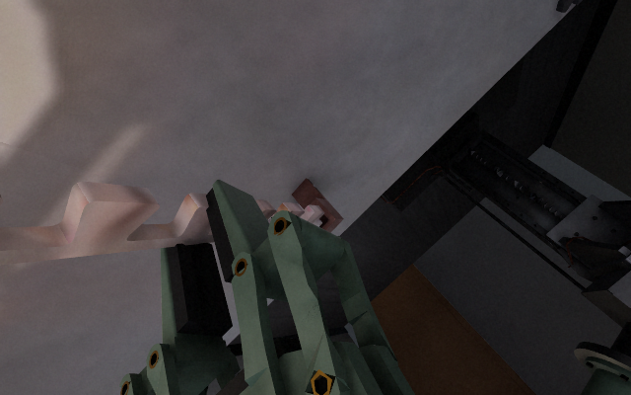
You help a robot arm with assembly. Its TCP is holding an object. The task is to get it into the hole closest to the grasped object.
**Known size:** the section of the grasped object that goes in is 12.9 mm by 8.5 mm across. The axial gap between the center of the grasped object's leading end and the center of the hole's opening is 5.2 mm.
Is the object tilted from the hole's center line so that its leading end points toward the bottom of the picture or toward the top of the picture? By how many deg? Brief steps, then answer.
Leading end at [315, 223]
50 mm back along its center line: [294, 225]
If it were straight, that would be at [294, 224]
The difference has a component of 0.2 px toward the bottom of the picture
At about 1.18 px/mm, that's 0.2 / 1.18 = 0.2 mm
Its tail end leans asin(0.2 / 50) = 0° that way
So: 0 degrees
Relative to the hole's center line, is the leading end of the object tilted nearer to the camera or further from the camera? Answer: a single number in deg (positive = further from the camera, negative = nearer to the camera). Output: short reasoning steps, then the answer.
If it were straight, the object would be seen about 21° from end-on
It's seen about 21° from end-on
Its tail end leans 21 - 21 = 0°
So: 0
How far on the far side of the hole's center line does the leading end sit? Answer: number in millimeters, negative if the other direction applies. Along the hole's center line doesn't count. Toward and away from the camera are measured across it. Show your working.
Leading end at [315, 223], hole at [320, 221]
Gap along the axis ≈ 5.2 mm
Pushed straight in, it lands at [317, 223]
Its miss has a component of 2.8 px further from the camera
Scale that way ≈ 0.93 px/mm
Offset = 2.8 / 0.93 = 3.0 mm
So: +3.0
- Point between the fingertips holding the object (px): [208, 224]
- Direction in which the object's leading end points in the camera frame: [0.36, 0.06, 0.93]
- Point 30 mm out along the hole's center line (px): [309, 221]
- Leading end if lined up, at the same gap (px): [318, 221]
